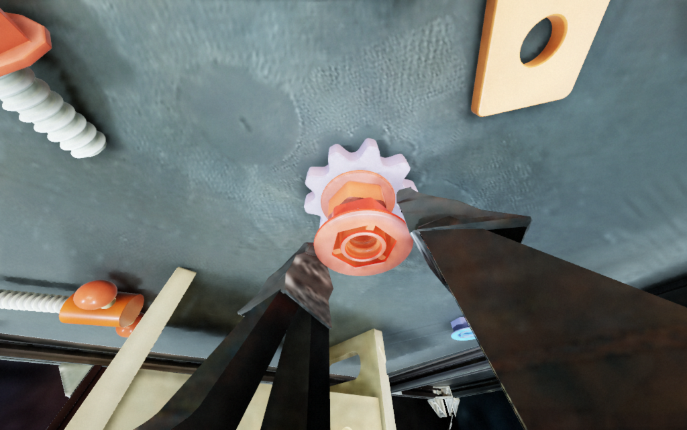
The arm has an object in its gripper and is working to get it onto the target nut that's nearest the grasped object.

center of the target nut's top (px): (359, 220)
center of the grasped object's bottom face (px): (360, 224)
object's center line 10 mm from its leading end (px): (362, 243)
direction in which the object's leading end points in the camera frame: [-0.01, -0.66, 0.75]
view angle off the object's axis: 44°
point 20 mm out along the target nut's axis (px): (363, 260)
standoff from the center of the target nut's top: 4.4 mm
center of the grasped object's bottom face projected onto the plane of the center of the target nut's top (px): (360, 216)
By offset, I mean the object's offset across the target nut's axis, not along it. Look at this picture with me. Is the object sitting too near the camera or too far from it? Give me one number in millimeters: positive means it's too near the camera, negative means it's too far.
+2.4 mm
